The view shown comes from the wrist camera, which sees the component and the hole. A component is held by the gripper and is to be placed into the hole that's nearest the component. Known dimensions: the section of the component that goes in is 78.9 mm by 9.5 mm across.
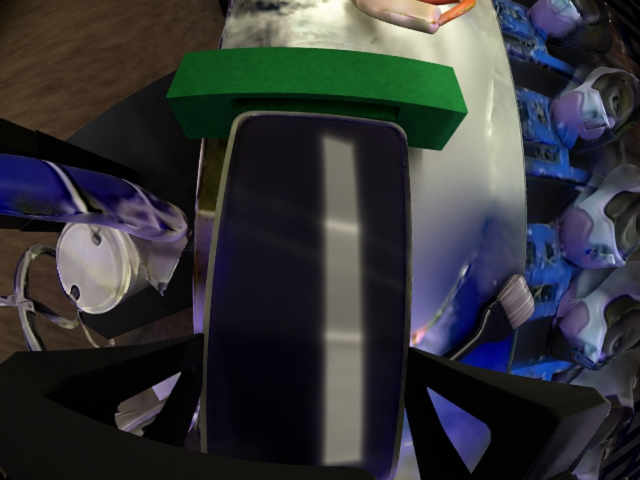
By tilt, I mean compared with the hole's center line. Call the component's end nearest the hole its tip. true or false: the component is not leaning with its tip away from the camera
true
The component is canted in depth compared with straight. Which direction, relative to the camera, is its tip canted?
Toward the camera
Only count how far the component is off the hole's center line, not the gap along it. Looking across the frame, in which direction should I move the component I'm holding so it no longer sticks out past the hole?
To the left.
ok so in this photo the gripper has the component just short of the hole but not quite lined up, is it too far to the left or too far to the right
too far to the right
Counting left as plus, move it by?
3 mm
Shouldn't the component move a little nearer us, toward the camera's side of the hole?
Yes
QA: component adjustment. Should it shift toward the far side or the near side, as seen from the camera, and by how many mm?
Near side, 2 mm
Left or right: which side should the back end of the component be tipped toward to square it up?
Right
